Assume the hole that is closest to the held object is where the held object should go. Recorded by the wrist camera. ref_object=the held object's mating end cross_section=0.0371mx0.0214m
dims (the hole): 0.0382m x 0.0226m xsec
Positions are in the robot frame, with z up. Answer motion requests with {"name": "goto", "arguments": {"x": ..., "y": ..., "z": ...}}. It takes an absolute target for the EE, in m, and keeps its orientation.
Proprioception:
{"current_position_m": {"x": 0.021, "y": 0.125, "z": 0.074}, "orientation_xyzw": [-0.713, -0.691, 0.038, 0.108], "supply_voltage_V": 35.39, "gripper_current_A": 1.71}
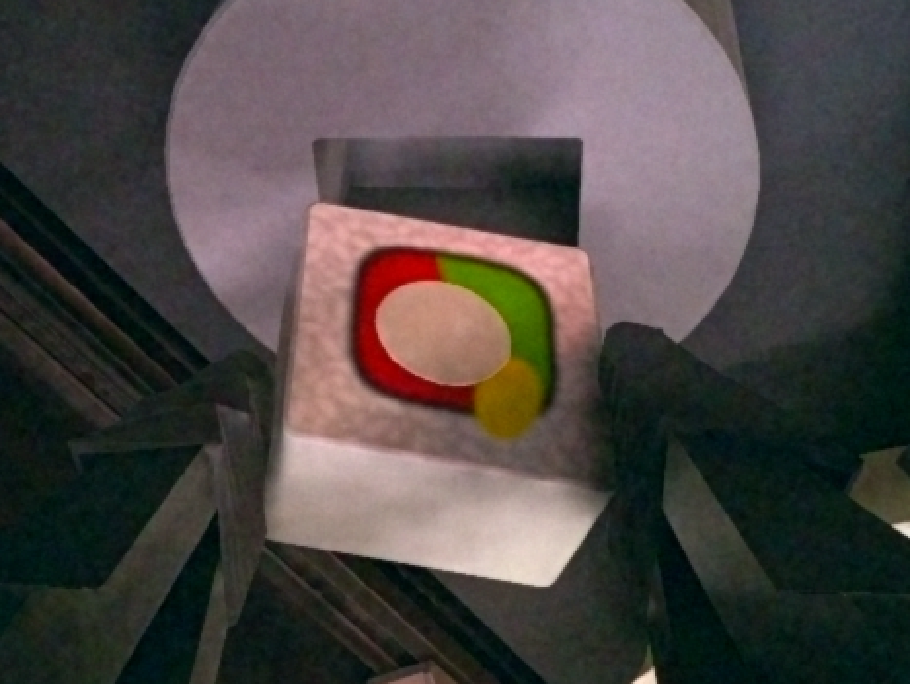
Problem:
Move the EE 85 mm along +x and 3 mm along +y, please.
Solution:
{"name": "goto", "arguments": {"x": 0.106, "y": 0.128, "z": 0.074}}
